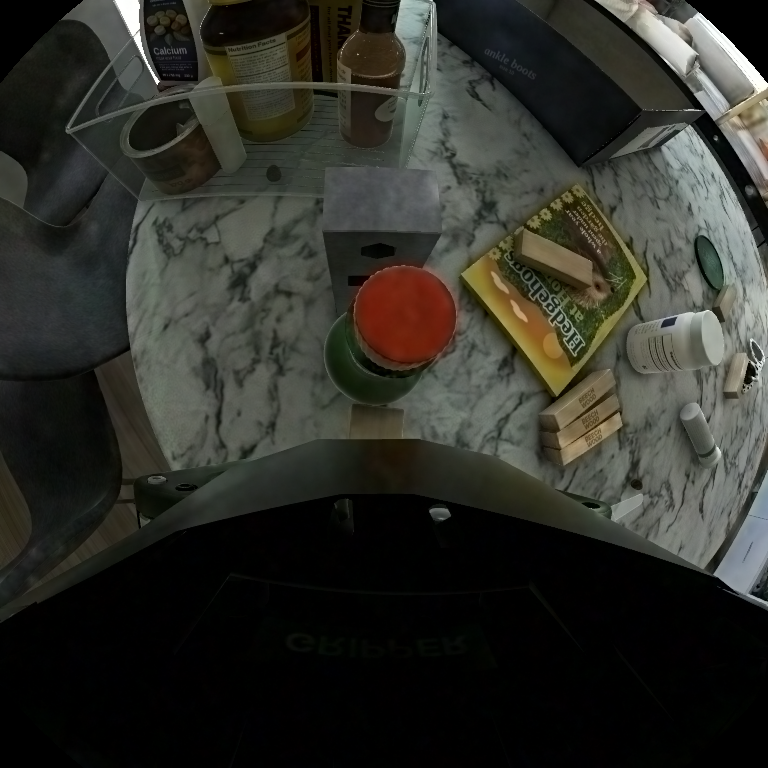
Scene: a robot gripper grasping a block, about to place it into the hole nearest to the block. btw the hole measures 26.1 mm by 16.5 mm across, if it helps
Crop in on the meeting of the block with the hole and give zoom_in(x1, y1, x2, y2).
zoom_in(250, 140, 540, 430)
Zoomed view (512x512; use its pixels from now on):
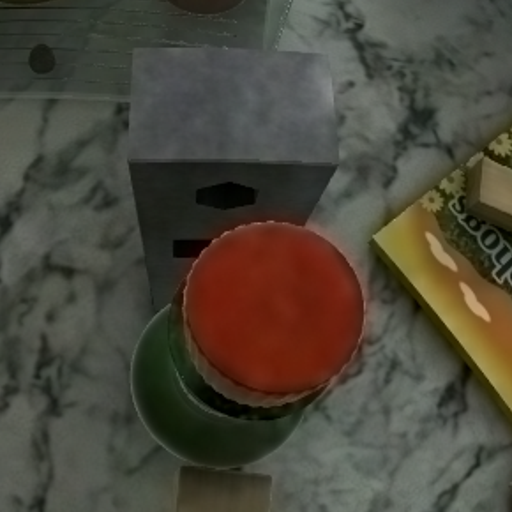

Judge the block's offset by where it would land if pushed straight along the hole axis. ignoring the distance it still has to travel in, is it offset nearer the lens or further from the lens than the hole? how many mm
nearer the lens, 4.6 mm

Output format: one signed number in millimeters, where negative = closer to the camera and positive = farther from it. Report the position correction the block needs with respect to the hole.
4.6

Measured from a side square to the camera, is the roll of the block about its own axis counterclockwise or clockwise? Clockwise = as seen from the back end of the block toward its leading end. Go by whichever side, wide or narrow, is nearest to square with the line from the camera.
clockwise

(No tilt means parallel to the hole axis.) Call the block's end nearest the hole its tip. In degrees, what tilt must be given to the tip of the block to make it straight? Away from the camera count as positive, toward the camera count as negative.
-10°

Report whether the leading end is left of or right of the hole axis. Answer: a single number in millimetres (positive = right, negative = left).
+0.1

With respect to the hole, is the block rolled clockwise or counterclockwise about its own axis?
clockwise

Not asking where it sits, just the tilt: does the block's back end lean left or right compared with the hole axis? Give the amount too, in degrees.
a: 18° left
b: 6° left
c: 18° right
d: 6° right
b

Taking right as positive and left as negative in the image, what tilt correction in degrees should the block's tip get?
-6°

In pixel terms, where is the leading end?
[222, 472]

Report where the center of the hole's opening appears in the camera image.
[216, 248]

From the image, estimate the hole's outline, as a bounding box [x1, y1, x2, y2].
[172, 239, 264, 257]

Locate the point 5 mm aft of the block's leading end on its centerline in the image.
[220, 490]

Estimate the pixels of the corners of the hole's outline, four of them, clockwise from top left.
[172, 239], [264, 239], [256, 257], [172, 257]

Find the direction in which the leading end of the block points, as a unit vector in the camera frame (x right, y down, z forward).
[0.08, -0.98, 0.21]

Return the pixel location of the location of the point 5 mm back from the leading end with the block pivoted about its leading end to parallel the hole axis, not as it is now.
[222, 491]

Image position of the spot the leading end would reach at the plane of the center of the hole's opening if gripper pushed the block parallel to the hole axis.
[216, 243]
